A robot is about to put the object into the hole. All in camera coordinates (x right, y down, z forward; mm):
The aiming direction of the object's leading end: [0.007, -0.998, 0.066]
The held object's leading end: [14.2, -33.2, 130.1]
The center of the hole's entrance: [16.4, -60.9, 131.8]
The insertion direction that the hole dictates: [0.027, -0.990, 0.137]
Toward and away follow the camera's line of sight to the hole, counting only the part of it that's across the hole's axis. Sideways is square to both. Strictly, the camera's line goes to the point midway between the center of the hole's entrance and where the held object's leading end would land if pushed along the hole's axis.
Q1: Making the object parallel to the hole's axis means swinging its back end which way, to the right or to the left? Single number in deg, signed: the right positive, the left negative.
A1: -1

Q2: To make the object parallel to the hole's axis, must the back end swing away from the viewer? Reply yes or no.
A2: No

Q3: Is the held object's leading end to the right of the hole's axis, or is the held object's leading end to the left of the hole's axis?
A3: Left

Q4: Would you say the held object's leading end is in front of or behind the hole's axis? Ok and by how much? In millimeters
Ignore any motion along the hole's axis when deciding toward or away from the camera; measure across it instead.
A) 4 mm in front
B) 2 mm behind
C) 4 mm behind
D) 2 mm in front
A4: B
